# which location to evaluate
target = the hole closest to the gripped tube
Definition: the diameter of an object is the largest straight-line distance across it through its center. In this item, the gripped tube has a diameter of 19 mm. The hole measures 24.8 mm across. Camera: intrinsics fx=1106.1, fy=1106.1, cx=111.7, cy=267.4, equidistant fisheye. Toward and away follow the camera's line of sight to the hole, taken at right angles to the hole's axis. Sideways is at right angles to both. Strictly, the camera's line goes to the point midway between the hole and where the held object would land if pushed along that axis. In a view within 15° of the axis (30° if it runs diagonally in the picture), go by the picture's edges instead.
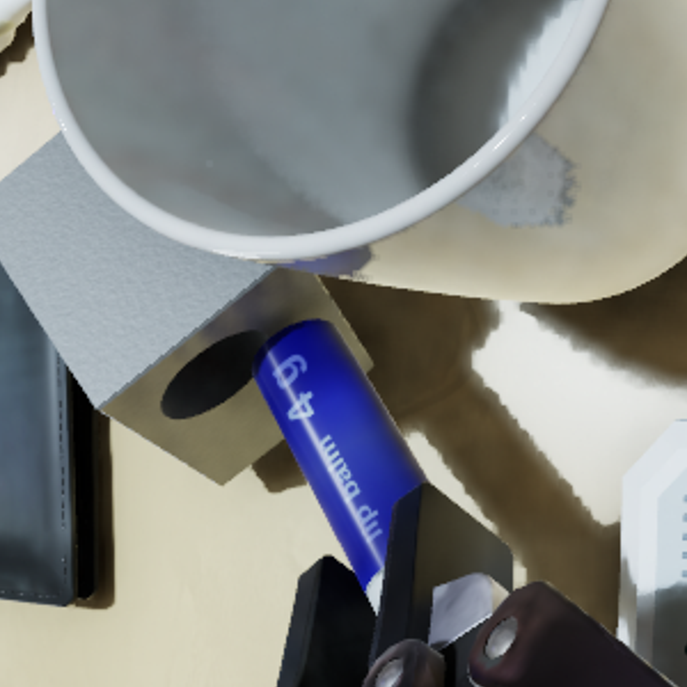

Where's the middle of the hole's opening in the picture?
(216, 376)
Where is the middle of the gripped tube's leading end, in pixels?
(295, 352)
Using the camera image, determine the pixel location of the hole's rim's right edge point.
(268, 336)
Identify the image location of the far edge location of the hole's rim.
(233, 395)
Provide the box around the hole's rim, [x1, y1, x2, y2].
[160, 330, 270, 419]
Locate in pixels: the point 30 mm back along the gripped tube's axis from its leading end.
(362, 471)
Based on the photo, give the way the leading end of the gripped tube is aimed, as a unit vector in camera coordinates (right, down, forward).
[-0.30, -0.66, 0.69]
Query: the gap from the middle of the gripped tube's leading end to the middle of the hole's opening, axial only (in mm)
4 mm
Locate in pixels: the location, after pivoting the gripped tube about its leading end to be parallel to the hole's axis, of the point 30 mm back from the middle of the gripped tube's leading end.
(388, 470)
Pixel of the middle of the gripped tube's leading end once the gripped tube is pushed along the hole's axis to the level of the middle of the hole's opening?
(284, 338)
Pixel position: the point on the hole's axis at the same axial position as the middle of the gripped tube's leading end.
(227, 391)
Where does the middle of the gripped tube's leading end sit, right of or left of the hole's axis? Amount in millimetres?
Right, 15 mm
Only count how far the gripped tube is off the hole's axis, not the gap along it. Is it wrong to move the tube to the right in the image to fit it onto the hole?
Yes
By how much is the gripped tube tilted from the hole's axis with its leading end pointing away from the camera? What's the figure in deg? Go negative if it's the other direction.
12
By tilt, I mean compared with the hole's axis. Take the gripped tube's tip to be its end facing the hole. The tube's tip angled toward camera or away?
away
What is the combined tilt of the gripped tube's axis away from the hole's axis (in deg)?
15°
